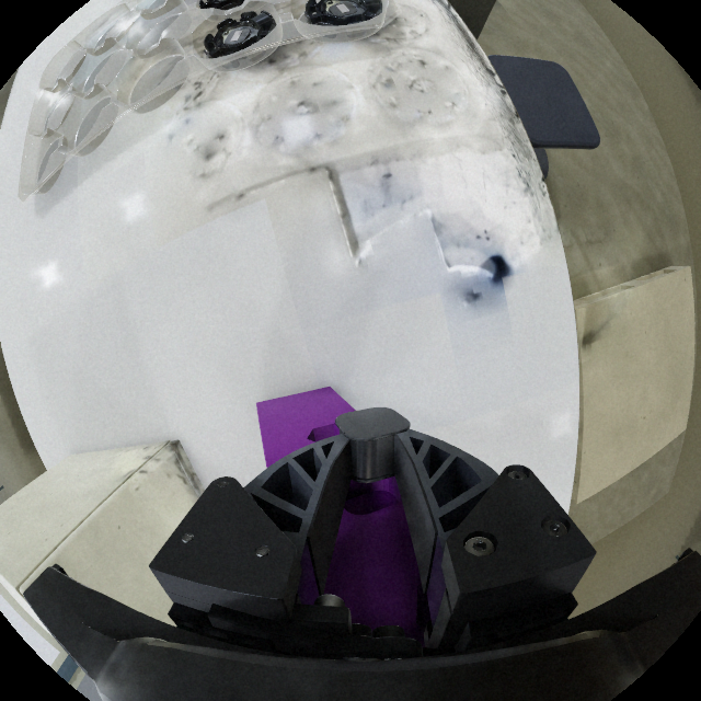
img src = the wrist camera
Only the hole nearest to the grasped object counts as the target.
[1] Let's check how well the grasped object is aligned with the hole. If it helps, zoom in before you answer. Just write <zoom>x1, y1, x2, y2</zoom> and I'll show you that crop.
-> <zoom>290, 370, 450, 530</zoom>
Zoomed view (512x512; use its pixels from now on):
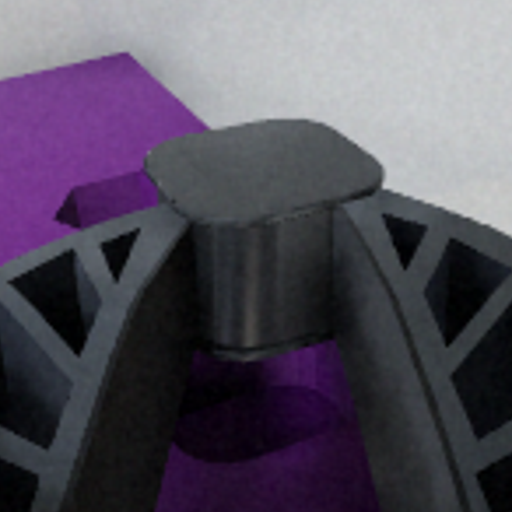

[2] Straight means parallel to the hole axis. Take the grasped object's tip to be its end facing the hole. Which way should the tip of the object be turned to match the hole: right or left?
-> Right

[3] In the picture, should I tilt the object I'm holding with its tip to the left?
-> No
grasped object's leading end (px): (266, 303)
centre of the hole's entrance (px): (253, 386)
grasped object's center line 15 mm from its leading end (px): (262, 205)
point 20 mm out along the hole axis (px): (237, 267)
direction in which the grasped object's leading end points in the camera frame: [0.06, 0.98, 0.19]
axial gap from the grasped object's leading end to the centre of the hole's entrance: 12.2 mm
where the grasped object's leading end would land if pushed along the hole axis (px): (274, 372)
